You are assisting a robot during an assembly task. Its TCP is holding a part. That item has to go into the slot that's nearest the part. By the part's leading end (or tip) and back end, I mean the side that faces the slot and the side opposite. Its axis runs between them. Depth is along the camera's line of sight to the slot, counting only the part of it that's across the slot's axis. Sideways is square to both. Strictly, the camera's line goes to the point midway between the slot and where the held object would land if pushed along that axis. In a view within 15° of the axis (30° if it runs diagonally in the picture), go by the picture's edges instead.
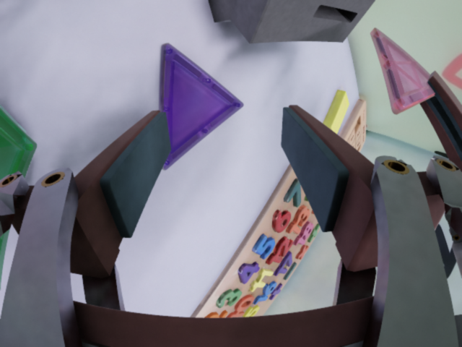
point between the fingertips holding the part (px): [427, 85]
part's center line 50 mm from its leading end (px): [424, 94]
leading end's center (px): [372, 30]
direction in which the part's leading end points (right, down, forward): [-0.45, -0.87, 0.22]

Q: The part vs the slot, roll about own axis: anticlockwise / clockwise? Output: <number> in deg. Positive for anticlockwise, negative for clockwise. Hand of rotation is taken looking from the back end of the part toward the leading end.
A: -1

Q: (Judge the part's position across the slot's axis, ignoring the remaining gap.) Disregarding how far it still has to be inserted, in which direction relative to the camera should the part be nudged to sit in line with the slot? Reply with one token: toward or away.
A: toward

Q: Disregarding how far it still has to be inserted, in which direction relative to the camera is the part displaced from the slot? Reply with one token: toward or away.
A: away

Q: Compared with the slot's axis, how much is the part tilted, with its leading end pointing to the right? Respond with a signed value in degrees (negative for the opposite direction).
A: -1
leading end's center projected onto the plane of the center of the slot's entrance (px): [355, 12]
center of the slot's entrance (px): [337, 14]
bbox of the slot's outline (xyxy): [312, 4, 358, 22]
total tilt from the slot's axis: 1 deg
